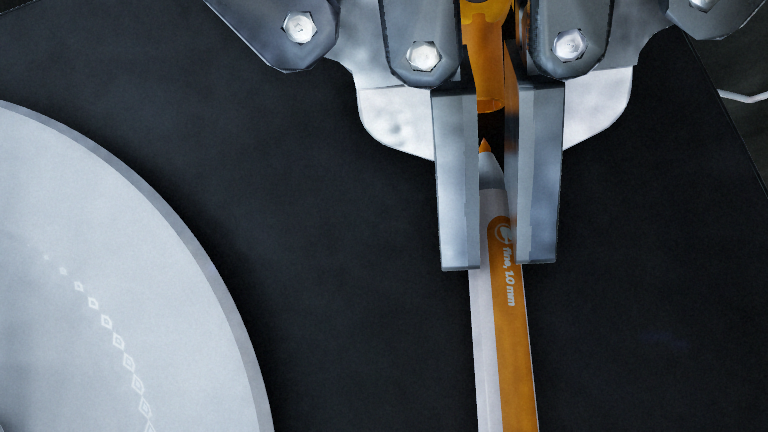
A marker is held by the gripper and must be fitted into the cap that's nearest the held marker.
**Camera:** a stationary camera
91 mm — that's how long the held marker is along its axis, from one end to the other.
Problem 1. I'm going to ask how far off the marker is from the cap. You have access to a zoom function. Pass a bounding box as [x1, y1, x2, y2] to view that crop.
[360, 30, 590, 260]
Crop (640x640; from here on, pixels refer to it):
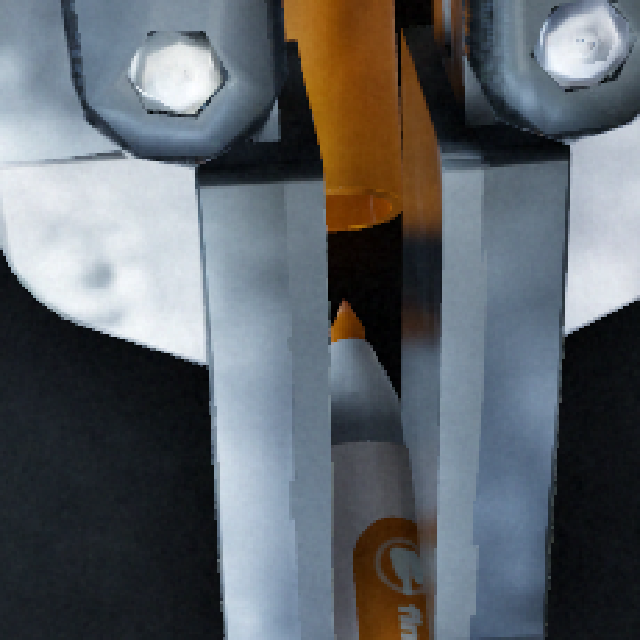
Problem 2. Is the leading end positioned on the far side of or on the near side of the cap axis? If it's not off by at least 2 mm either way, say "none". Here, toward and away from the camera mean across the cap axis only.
none
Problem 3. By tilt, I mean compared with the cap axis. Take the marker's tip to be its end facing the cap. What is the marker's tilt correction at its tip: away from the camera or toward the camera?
The tip needs 18° toward the camera.
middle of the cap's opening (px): (338, 211)
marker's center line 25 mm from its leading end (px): (369, 583)
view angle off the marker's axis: 56°
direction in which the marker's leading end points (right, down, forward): [0.00, -0.88, 0.47]
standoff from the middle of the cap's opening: 6.9 mm
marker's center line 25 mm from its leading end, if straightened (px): (359, 614)
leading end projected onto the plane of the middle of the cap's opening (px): (340, 213)
